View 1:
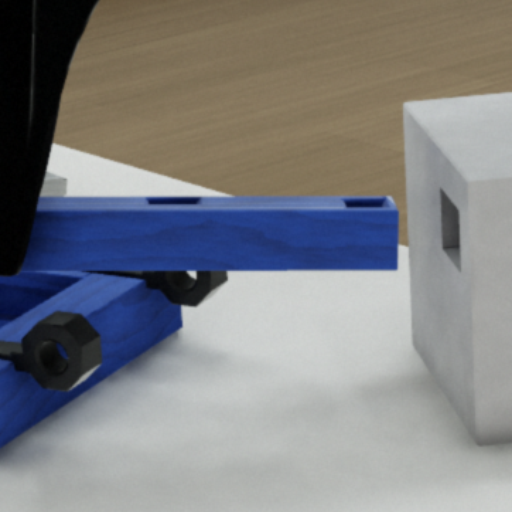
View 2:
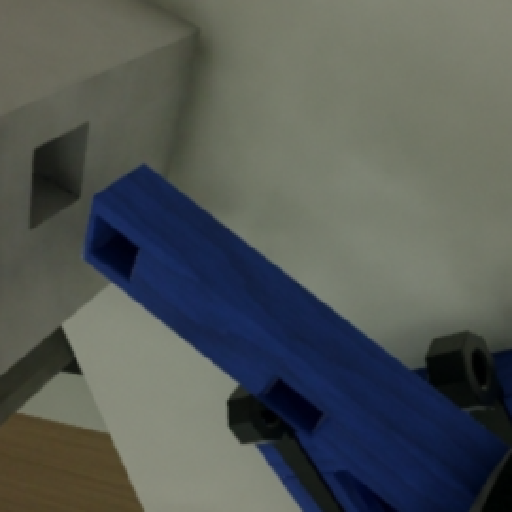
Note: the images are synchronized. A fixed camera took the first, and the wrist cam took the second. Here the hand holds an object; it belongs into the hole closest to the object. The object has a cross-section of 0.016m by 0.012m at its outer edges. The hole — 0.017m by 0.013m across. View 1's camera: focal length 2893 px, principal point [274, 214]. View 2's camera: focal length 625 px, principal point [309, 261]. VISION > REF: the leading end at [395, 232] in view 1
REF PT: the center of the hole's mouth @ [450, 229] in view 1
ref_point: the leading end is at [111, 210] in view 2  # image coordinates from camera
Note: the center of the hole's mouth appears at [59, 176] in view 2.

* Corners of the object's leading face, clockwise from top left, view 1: [392, 196], [398, 210], [398, 270], [391, 254]
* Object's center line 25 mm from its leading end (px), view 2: [227, 301]
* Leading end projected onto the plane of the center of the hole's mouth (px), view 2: [57, 178]
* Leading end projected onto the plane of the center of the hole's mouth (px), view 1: [450, 227]

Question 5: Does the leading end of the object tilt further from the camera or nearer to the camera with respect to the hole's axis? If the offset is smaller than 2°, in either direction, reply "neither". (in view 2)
Nearer

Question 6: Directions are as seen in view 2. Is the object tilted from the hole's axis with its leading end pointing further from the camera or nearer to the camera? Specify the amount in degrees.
Nearer, 2°

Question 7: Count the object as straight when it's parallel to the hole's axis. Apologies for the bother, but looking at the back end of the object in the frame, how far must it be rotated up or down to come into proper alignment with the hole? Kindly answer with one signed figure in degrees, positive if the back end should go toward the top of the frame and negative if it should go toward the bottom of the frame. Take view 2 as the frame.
+8°

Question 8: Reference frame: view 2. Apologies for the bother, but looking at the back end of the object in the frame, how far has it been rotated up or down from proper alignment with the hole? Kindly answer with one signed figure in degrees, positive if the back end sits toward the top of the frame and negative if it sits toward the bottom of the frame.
-8°

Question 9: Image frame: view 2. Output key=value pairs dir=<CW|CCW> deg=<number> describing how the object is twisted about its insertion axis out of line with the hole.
dir=CCW deg=6

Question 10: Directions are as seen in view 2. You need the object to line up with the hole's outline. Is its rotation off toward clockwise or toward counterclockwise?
It's off toward counterclockwise.
